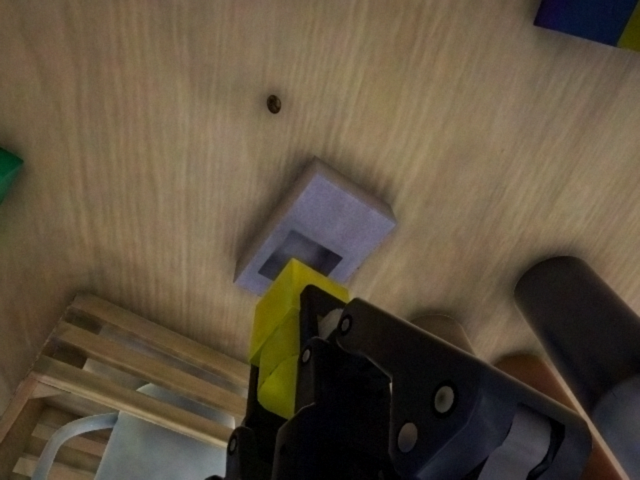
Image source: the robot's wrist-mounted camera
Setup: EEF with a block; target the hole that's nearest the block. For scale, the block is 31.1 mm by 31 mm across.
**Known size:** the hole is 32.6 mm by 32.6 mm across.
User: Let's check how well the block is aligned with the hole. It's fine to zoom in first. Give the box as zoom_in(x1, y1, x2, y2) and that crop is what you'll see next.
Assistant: zoom_in(220, 180, 400, 360)
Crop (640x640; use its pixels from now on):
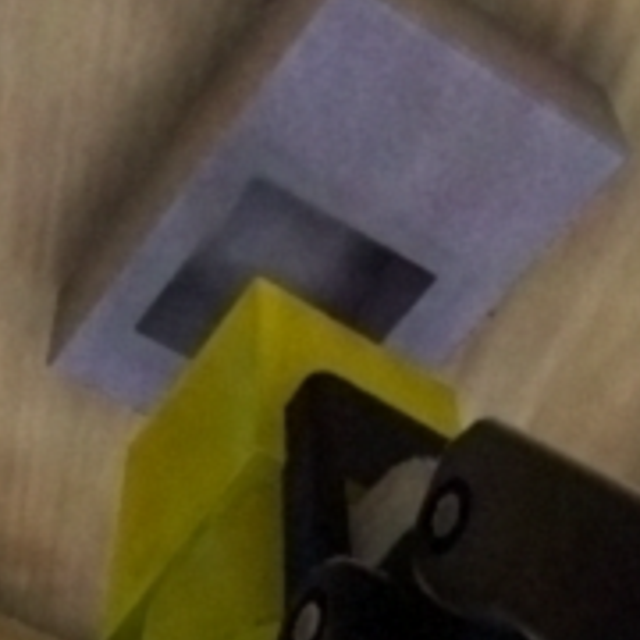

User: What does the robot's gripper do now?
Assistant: Swing the block's back end 7° farther from the camera, pivoting on its leading end. Shift the block 3.4 mm farther from the camera. Then push it straight in.

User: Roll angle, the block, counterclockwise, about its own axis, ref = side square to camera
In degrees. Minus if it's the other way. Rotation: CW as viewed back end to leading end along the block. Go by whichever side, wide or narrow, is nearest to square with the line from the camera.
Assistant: -36
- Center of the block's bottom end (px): [290, 422]
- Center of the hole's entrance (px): [284, 303]
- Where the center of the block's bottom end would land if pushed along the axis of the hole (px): [285, 284]
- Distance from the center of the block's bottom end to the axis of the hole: 3.4 mm
